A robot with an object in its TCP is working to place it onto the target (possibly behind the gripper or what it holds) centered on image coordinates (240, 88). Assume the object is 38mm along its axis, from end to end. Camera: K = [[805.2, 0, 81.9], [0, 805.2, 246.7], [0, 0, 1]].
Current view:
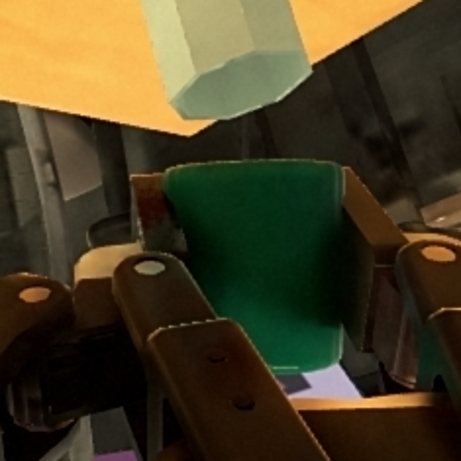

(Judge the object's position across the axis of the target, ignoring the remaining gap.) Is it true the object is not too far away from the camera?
No

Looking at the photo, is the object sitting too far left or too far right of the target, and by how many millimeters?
Too far left, 2 mm

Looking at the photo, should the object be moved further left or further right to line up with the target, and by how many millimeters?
Further right, 2 mm

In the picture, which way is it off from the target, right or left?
left

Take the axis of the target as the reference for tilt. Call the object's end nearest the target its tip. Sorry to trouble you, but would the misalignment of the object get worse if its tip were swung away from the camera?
No

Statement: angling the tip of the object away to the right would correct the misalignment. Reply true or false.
false
